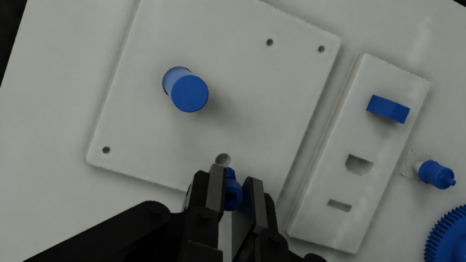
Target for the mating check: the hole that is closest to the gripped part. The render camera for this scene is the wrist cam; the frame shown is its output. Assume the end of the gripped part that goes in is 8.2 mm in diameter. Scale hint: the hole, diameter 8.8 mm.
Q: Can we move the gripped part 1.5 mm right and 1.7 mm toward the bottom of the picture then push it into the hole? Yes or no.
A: No. That move goes the wrong way. Swing the gripped part's tail end 10 degrees right and 5 degrees toward the top of the picture, pivoting on its leading end. Shift the gripped part 1.5 mm right and 1.7 mm toward the top of the picture. Then slide it straight in.
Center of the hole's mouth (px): (223, 161)
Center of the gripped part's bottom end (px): (227, 173)
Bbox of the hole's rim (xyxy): [215, 153, 230, 168]
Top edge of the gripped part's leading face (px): (227, 166)
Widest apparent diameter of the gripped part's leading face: 16 px
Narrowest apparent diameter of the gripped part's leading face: 14 px
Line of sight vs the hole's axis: 21 degrees
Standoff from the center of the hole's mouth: 16.7 mm
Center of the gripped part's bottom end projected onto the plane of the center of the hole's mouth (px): (220, 164)
